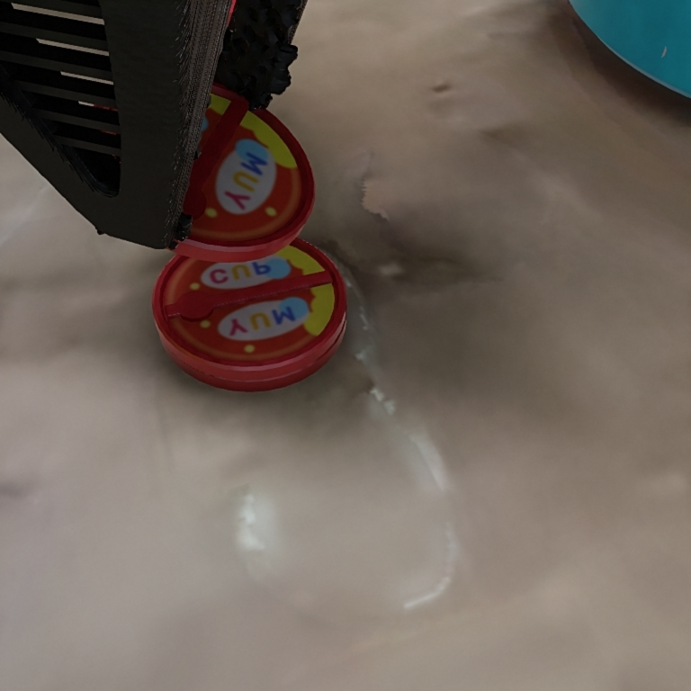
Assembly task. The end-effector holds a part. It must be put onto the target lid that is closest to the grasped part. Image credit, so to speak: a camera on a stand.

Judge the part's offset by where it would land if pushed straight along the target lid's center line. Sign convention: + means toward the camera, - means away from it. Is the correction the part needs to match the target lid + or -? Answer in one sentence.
The correction is +.
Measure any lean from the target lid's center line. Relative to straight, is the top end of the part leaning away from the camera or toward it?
It leans 10 degrees toward the camera.
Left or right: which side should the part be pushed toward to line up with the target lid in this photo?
right
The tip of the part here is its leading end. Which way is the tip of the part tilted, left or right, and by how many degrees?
Left, 19 degrees
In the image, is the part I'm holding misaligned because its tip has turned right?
No
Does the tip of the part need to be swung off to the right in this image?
Yes.
